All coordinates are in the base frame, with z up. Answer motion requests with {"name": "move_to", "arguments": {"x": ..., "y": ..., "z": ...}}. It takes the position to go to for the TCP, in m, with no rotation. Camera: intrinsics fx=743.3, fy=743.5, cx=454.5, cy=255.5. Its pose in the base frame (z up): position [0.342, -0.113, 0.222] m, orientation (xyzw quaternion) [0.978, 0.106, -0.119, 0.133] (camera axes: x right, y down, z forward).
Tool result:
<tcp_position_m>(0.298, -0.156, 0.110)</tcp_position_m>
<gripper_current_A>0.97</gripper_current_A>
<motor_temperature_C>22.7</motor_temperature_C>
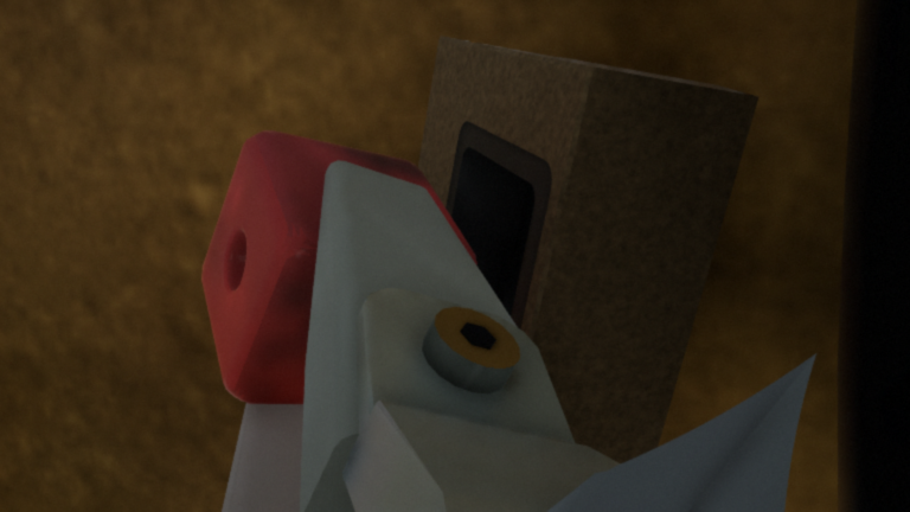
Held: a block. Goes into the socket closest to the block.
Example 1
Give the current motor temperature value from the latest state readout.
22.7 C

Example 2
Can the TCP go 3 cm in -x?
{"name": "move_to", "arguments": {"x": 0.268, "y": -0.156, "z": 0.110}}

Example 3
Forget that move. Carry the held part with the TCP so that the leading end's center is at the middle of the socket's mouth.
{"name": "move_to", "arguments": {"x": 0.307, "y": -0.151, "z": 0.103}}
